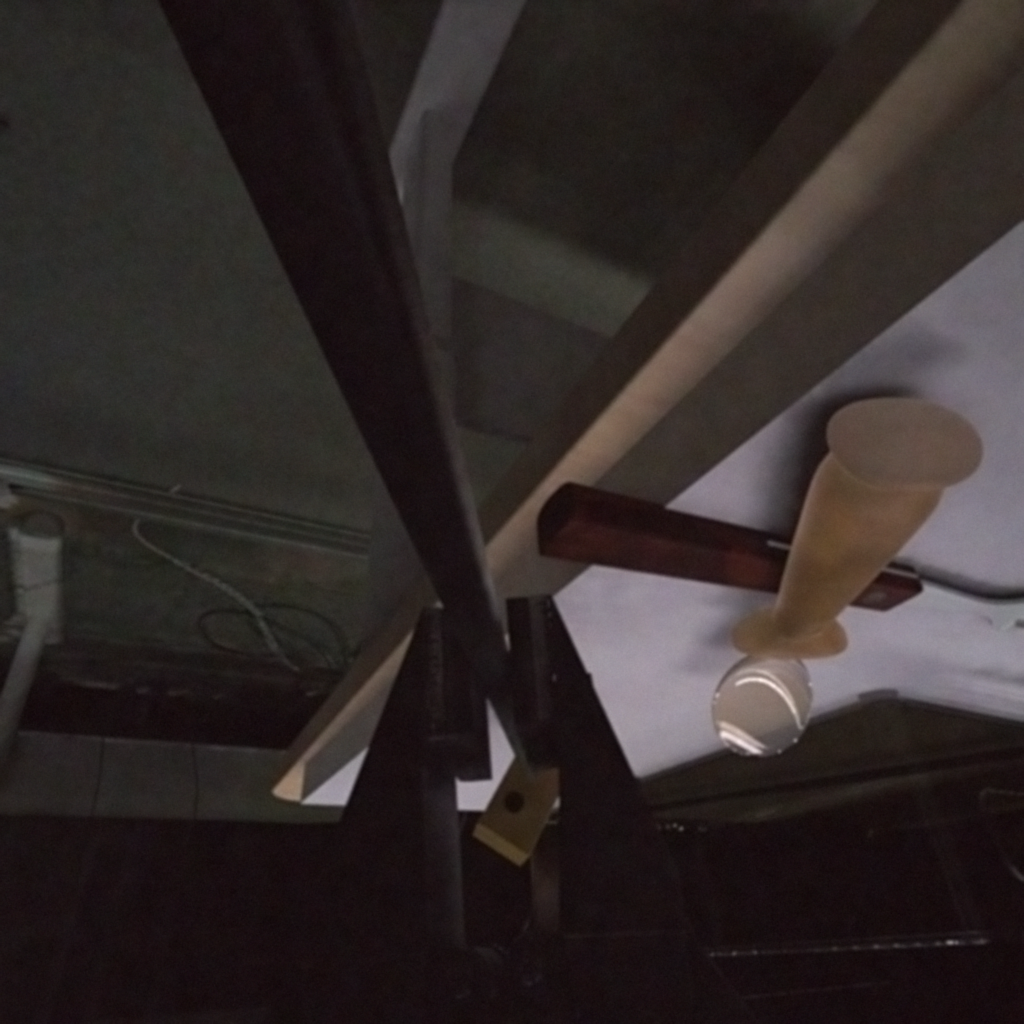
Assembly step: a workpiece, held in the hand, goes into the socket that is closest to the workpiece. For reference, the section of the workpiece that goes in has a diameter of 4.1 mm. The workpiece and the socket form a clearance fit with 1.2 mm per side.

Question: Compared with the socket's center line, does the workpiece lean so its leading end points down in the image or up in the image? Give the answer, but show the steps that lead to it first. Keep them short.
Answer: Leading end at (531, 777)
50 mm back along its center line: (522, 751)
If it were straight, that would be at (557, 732)
The difference has a component of 19.4 px down in the image
At about 3.96 px/mm, that's 19.4 / 3.96 = 4.9 mm
Its rear end leans asin(4.9 / 50) = 6° that way, so its leading end points up in the image
Final answer: up
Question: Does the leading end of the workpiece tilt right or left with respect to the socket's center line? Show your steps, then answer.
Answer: Leading end at (531, 777)
50 mm back along its center line: (522, 751)
If it were straight, that would be at (557, 732)
The difference has a component of 34.3 px left
At about 3.84 px/mm, that's 34.3 / 3.84 = 8.9 mm
Its rear end leans asin(8.9 / 50) = 10° that way, so its leading end points right
Final answer: right
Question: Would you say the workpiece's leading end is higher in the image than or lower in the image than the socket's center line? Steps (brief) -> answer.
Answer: Leading end at (531, 777), socket at (514, 801)
Gap along the axis ≈ 1.6 mm
Pushed straight in, it lands at (531, 778)
Its miss has a component of 24.0 px up in the image
Scale that way ≈ 3.31 px/mm
Offset = 24.0 / 3.31 = 7.3 mm
Final answer: higher
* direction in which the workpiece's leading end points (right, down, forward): [0.07, 0.48, 0.87]
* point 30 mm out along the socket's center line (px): (526, 780)
